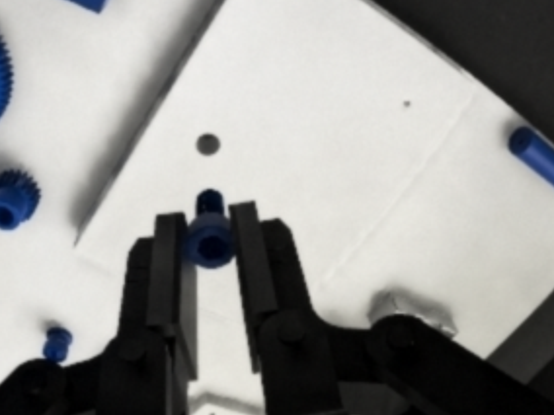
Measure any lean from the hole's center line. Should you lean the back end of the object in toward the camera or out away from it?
away

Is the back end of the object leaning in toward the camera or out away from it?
toward

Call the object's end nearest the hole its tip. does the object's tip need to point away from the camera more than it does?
no

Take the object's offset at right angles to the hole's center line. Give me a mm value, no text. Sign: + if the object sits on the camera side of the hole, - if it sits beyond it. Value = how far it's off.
2

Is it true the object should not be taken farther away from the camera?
No

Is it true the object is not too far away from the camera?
Yes
